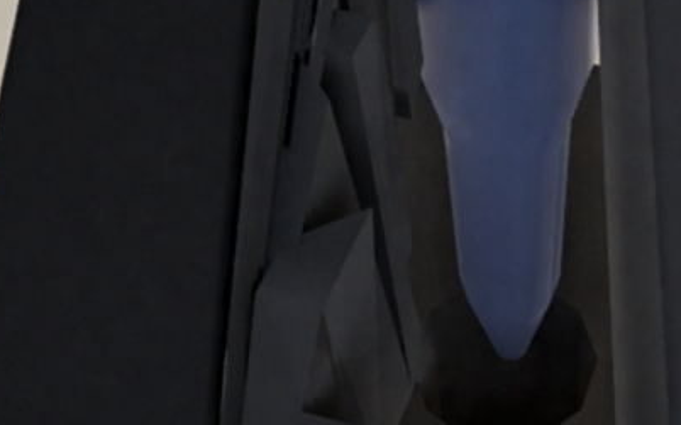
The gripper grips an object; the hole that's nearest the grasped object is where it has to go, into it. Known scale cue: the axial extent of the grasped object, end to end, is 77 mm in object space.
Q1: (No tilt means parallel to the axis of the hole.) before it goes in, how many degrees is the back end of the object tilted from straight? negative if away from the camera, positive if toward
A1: -5°
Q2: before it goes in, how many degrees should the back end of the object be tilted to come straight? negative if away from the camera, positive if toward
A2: +5°
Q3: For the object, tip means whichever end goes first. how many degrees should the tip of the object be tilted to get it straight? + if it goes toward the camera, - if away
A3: -5°
